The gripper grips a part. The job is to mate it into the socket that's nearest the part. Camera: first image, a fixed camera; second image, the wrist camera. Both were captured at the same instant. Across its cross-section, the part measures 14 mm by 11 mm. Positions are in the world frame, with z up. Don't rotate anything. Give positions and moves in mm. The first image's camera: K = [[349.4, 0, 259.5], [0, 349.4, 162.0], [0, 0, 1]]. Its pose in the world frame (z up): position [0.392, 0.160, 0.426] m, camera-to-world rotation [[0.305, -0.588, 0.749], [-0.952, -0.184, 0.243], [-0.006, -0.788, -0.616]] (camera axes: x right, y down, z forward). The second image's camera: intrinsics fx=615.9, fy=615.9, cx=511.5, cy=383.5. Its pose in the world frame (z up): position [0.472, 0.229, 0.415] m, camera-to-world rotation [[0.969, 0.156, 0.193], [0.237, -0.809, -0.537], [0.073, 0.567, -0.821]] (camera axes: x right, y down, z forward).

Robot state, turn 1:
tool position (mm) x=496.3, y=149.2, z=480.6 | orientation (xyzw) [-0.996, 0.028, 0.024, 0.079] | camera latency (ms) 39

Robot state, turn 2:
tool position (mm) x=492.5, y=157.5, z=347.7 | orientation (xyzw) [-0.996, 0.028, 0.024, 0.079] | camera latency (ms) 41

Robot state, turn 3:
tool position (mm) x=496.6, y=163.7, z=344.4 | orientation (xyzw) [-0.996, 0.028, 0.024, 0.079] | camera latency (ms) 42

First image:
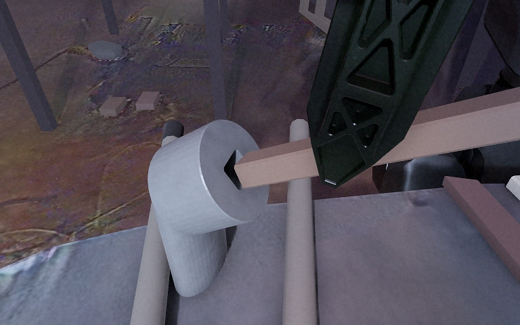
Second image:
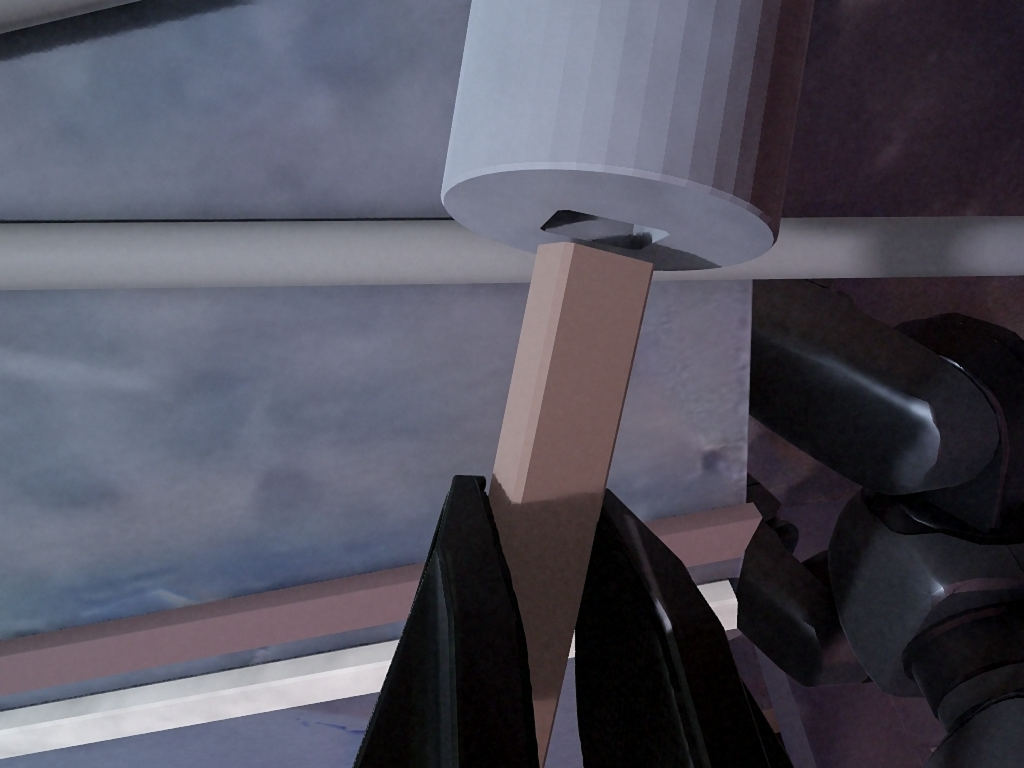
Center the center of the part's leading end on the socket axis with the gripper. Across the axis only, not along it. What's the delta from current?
x=-0.2, y=1.0, z=1.5
